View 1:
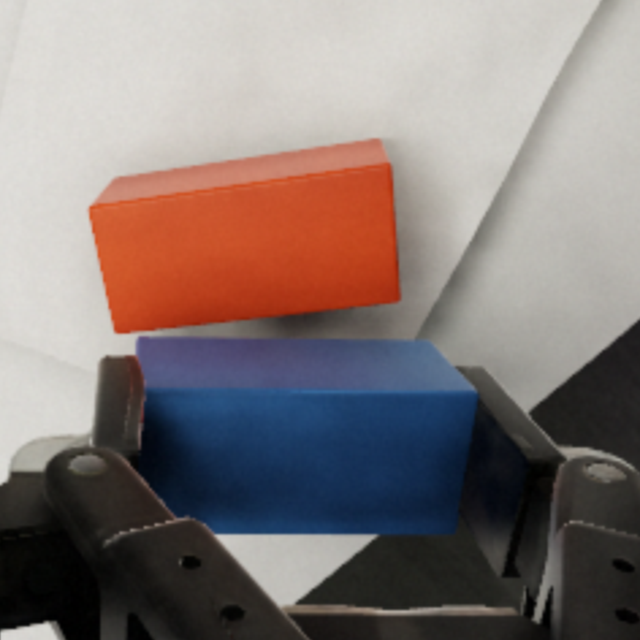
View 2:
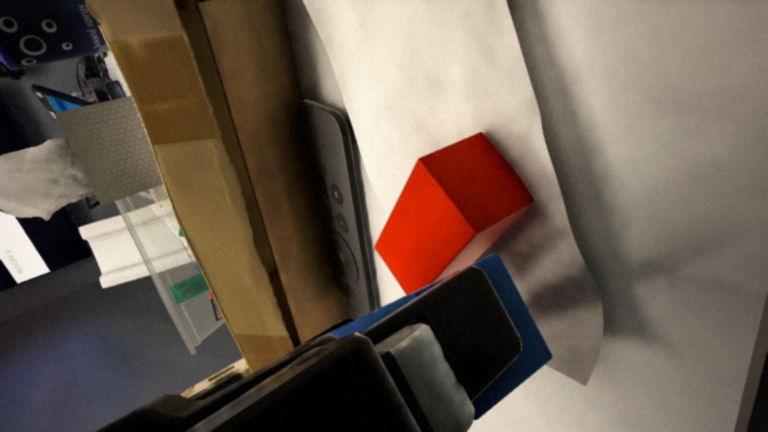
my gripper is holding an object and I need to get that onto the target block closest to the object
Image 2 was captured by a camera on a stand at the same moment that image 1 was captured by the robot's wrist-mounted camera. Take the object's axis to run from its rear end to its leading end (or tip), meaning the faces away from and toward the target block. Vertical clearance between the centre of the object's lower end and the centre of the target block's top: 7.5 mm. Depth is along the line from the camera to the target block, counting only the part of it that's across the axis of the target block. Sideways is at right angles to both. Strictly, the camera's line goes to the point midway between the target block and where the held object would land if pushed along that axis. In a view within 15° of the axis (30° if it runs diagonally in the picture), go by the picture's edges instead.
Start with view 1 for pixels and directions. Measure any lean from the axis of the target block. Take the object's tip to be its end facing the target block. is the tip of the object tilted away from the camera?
yes

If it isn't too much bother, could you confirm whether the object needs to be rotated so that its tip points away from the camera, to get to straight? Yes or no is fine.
No

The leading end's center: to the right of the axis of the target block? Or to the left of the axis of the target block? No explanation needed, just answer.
Right

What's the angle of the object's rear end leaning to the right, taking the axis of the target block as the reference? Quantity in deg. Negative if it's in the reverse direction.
9

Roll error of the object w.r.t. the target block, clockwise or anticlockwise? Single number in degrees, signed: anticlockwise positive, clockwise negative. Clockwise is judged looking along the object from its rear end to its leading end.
-11

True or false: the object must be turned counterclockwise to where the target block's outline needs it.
True

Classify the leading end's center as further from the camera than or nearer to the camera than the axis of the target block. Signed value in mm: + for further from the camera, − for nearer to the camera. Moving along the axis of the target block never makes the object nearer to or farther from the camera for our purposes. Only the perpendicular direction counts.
28

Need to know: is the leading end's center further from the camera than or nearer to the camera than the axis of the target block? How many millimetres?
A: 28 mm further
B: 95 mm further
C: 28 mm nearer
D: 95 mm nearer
A
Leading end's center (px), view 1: (279, 403)
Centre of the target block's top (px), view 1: (243, 255)
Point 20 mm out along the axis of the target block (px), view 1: (236, 289)
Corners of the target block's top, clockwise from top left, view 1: (84, 206), (393, 162), (402, 305), (112, 337)
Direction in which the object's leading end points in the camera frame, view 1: [-0.03, -0.38, 0.92]
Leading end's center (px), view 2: (455, 325)
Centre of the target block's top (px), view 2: (414, 241)
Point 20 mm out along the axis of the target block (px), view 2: (365, 268)
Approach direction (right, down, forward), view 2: [0.80, -0.39, 0.46]
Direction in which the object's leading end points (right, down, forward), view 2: [0.77, -0.26, 0.58]
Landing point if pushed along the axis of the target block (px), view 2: (472, 312)
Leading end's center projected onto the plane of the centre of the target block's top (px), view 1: (280, 387)
